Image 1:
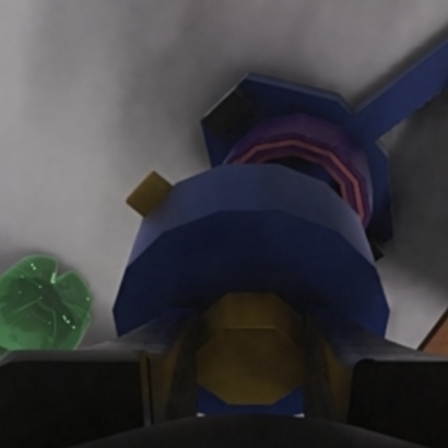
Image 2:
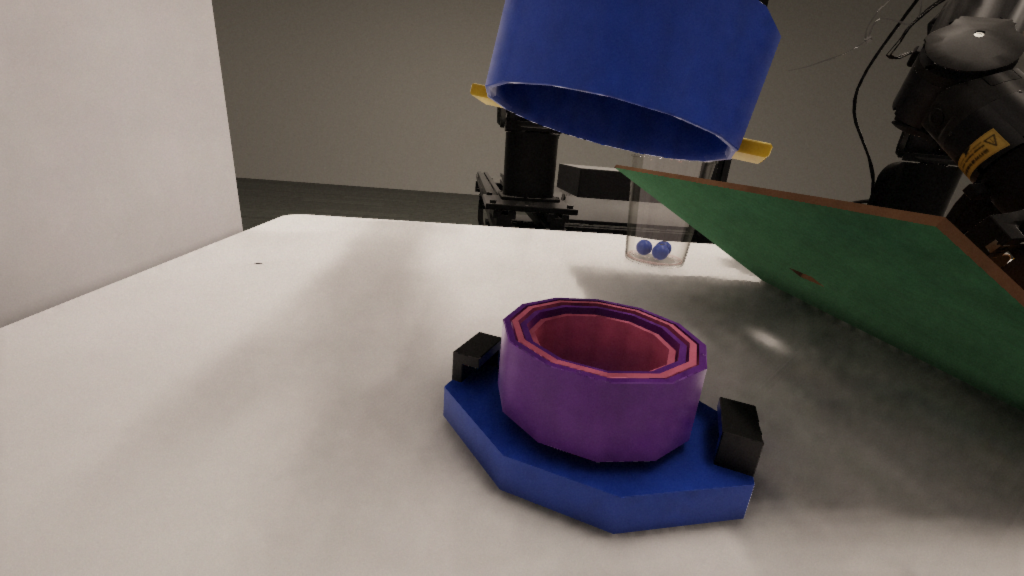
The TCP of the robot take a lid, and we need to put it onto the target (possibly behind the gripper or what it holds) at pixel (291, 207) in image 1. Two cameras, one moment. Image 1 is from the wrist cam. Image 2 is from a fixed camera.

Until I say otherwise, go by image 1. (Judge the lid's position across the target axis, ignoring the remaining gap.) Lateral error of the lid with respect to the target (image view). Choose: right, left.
Left

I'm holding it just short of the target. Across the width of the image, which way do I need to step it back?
To the right.

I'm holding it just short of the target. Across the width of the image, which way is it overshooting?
To the left.

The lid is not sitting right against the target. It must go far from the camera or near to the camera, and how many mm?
Far from the camera, by 8.0 mm.

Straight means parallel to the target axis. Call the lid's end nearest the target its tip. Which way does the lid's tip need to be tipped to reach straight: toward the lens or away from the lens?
Toward the lens, by 3.3°.

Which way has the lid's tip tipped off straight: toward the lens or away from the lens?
Away from the lens, by 3.3°.

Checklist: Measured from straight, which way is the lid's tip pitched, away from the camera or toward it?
The tip is pitched 3.3° away from the camera.

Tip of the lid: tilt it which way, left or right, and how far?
11.0° to the right

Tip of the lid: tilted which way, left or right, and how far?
11.0° to the left
